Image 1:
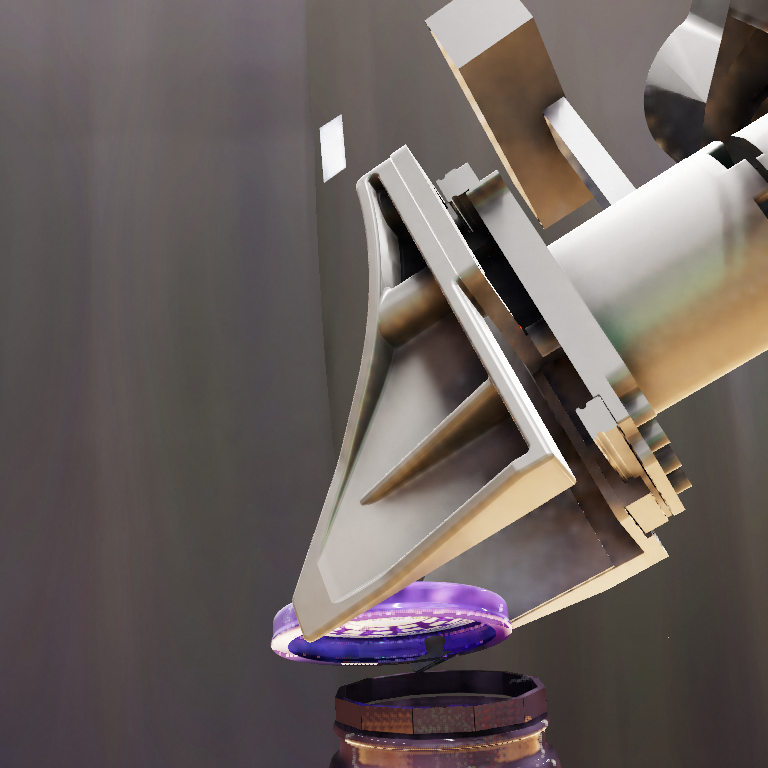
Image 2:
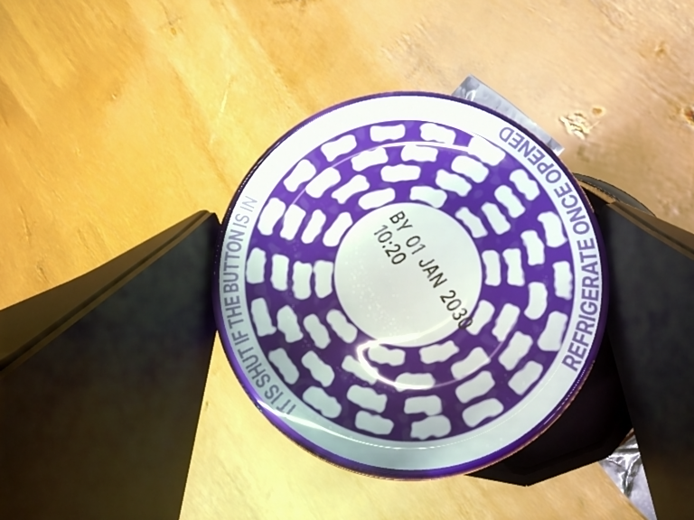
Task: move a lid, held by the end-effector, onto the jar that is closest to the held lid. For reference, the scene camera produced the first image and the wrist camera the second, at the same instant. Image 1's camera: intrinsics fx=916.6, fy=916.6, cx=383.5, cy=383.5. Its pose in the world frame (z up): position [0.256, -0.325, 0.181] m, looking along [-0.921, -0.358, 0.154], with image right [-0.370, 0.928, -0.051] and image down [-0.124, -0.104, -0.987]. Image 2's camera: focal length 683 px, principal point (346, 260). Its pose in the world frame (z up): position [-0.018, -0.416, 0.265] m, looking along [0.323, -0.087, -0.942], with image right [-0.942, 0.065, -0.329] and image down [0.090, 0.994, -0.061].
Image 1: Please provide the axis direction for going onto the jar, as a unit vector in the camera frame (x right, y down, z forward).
[0.05, 0.99, -0.15]
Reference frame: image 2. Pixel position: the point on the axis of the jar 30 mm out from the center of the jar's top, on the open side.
(471, 326)
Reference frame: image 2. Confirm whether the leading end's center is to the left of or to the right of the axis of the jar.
left
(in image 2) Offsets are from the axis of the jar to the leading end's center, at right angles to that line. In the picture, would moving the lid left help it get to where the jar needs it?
No
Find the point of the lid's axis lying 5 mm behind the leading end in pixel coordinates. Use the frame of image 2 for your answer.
(407, 275)
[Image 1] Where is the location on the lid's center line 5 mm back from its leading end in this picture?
(390, 624)
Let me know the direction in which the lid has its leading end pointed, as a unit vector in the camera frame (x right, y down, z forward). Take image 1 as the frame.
[0.06, 0.88, -0.46]
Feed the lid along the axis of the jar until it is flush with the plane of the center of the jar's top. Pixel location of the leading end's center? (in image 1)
(394, 695)
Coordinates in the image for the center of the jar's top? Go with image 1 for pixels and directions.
(438, 686)
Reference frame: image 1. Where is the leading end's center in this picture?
(392, 642)
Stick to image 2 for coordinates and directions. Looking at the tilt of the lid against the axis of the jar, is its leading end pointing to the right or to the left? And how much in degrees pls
left, 16°
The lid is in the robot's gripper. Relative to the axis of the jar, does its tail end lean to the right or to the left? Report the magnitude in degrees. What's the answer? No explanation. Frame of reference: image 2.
right, 16°
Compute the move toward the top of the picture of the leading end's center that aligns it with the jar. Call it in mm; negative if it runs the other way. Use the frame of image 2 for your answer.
-7
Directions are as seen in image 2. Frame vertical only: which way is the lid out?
Toward the top
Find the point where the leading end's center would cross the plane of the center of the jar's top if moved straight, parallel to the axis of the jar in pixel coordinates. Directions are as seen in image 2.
(423, 283)
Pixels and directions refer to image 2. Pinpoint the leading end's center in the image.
(405, 281)
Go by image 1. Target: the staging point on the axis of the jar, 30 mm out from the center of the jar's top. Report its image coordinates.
(432, 579)
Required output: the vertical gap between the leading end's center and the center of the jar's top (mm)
14 mm
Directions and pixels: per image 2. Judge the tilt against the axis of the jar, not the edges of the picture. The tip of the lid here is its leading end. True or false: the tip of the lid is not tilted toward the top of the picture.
True
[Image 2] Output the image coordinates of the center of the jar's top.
(496, 321)
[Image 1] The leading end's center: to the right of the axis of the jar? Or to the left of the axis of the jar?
left
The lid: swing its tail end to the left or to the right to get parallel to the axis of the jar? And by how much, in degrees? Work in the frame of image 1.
right, 1°
